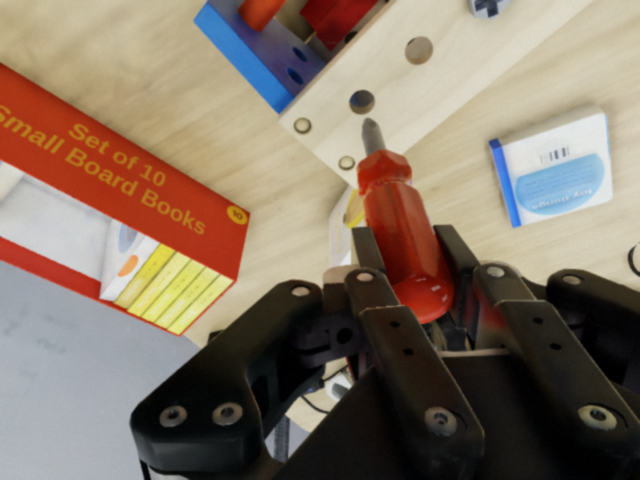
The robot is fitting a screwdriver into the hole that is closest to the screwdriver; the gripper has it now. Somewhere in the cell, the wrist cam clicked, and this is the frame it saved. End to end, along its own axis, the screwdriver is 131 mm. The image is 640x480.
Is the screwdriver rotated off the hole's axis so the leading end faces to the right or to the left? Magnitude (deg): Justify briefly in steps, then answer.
Leading end at (367, 120)
50 mm back along its center line: (381, 170)
If it were straight, that would be at (374, 172)
The difference has a component of 6.8 px to the right
At about 2.23 px/mm, that's 6.8 / 2.23 = 3.0 mm
Its rear end leans asin(3.0 / 50) = 3° that way, so its leading end points to the left
Answer: Left, 3 degrees
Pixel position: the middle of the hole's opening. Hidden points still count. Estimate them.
(362, 102)
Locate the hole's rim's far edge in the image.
(363, 114)
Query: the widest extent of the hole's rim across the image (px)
26 px
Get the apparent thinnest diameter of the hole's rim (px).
24 px
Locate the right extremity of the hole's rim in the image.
(375, 100)
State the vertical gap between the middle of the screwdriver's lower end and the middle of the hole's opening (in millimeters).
22.2 mm
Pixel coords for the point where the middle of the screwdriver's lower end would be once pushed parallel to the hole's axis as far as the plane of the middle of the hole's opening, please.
(365, 102)
